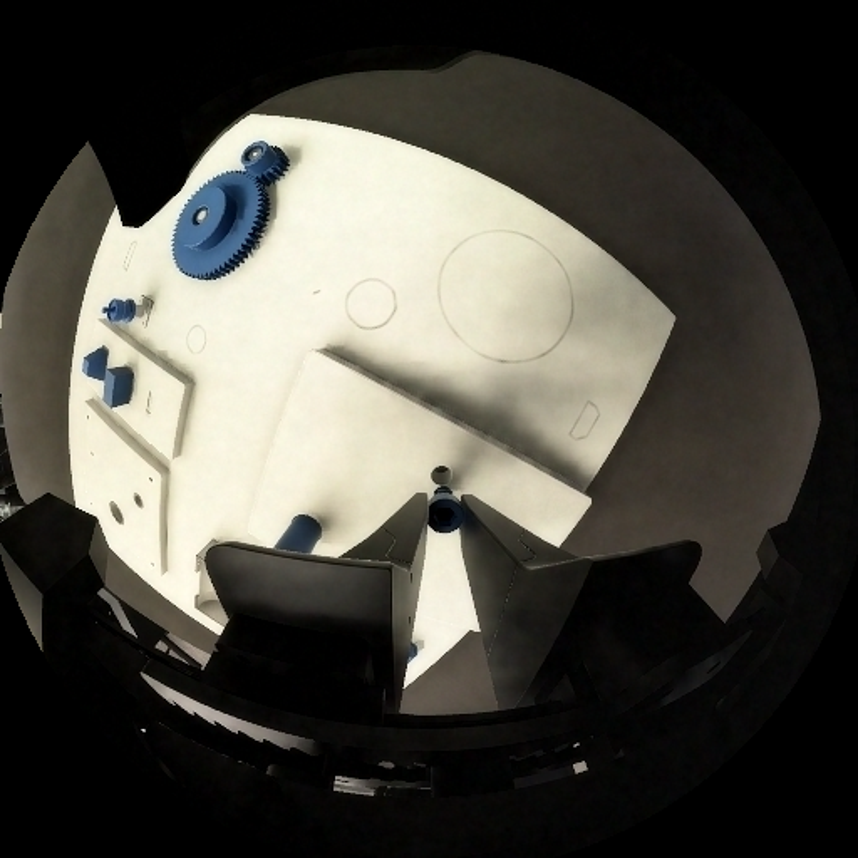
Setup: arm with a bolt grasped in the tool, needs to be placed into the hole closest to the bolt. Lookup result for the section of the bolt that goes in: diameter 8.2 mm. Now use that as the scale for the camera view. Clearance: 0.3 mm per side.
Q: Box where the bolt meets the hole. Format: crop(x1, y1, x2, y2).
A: crop(350, 430, 520, 600)
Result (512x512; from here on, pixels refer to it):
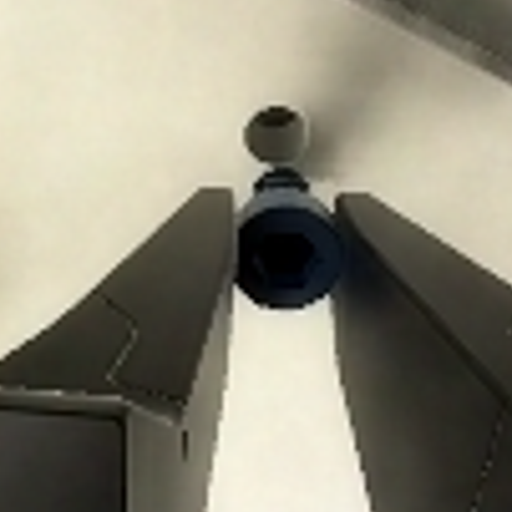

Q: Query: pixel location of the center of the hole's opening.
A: (276, 136)

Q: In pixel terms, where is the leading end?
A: (280, 194)

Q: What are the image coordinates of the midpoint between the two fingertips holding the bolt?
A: (270, 231)

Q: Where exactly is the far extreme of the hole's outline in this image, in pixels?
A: (279, 165)

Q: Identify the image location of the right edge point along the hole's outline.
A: (308, 133)

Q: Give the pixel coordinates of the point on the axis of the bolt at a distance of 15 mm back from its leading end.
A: (283, 225)

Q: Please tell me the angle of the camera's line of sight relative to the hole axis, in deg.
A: 23°

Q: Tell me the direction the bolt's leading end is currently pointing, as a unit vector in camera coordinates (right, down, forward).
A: [0.02, -0.05, 1.00]

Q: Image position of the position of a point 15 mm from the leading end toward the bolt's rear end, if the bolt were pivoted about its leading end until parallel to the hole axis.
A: (285, 247)

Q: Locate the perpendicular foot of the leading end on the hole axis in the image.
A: (277, 151)

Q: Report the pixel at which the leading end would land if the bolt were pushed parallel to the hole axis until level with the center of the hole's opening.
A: (279, 178)

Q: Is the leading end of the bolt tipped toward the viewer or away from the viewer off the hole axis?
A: Away

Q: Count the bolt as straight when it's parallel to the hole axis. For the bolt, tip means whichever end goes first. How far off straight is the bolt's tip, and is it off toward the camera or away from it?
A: 11°, away from the camera

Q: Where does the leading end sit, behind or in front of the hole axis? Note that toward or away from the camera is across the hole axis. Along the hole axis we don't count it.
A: Behind

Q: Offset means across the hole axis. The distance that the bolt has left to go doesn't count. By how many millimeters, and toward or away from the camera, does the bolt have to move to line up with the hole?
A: 6.6 mm toward the camera.
